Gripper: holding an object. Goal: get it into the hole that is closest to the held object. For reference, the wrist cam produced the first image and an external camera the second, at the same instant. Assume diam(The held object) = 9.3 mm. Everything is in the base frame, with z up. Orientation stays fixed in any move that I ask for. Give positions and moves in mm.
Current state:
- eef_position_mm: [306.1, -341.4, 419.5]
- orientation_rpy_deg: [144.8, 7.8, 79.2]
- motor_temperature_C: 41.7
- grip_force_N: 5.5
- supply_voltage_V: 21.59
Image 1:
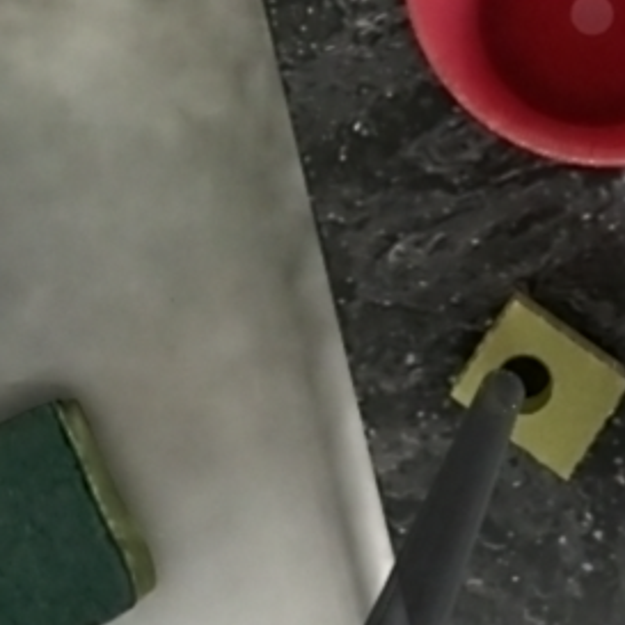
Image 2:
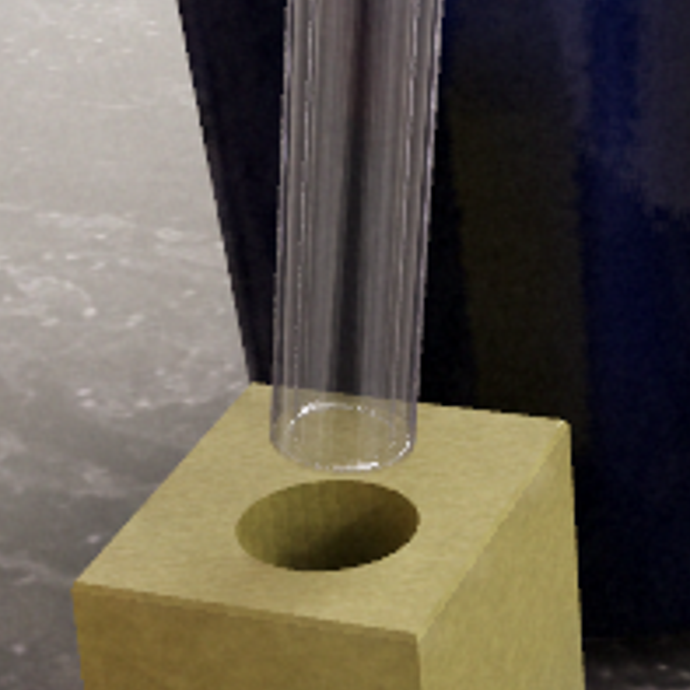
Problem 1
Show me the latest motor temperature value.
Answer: 41.7 C
